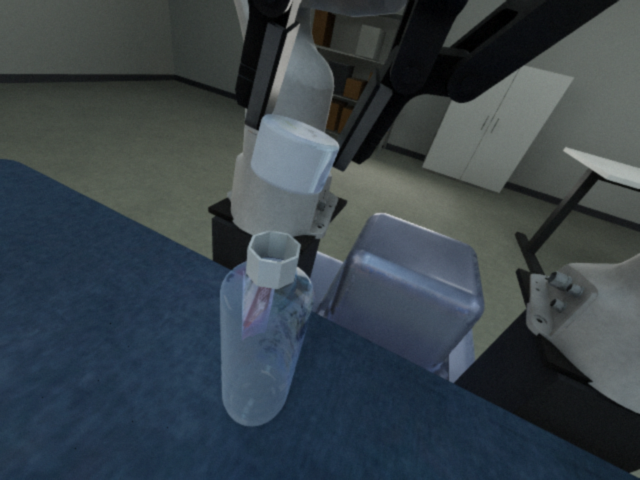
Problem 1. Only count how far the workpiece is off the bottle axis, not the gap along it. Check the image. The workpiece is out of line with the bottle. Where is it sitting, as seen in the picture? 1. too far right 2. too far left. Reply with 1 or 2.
1
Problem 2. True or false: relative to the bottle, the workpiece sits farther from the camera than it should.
True
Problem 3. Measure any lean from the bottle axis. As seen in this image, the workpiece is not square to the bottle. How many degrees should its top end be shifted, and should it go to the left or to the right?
9 degrees, to the left
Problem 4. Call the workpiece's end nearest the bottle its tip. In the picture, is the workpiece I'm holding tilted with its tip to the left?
Yes
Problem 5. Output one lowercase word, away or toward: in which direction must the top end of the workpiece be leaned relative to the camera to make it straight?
toward
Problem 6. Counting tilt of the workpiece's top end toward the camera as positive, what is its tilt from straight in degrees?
-3°
